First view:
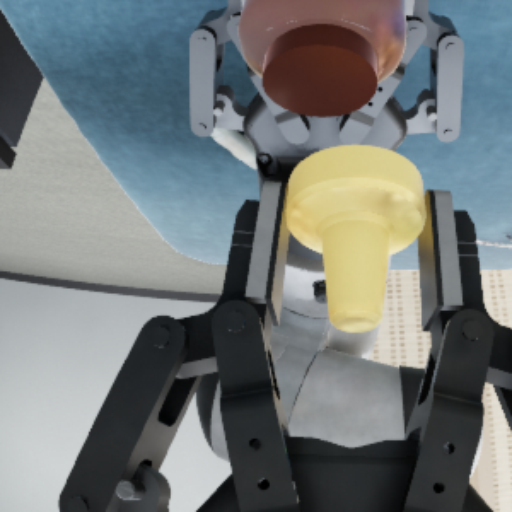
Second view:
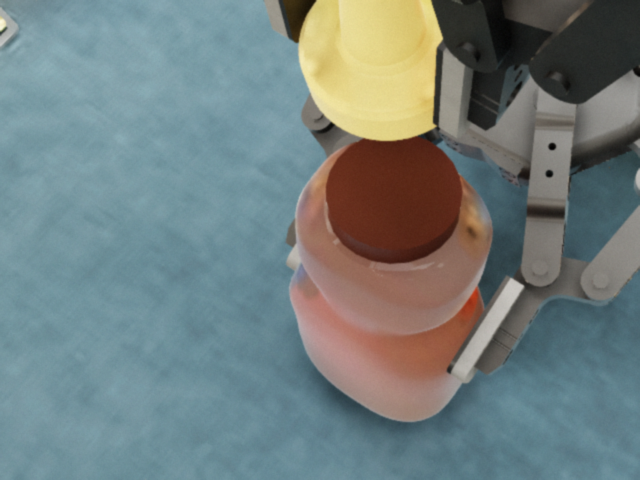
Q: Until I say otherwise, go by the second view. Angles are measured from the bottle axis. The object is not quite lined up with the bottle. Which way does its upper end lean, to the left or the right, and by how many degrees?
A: To the left, 4°

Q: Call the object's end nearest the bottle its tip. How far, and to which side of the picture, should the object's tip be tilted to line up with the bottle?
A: 4° to the left

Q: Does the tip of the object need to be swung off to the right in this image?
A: No.

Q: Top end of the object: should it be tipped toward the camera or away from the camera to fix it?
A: away

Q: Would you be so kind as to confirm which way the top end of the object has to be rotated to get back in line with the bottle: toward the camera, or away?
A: Away

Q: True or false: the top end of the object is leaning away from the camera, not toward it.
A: False

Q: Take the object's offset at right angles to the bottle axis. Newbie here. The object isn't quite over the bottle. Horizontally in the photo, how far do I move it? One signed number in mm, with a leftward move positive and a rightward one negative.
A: -2.6 mm

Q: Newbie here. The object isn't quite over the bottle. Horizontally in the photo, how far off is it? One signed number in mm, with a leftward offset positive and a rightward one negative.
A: +2.6 mm

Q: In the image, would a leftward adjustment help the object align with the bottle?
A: No

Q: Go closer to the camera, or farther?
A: Closer.

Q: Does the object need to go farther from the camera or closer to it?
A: Closer to the camera, by 18.9 mm.

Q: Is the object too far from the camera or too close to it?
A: Too far from the camera, by 18.9 mm.
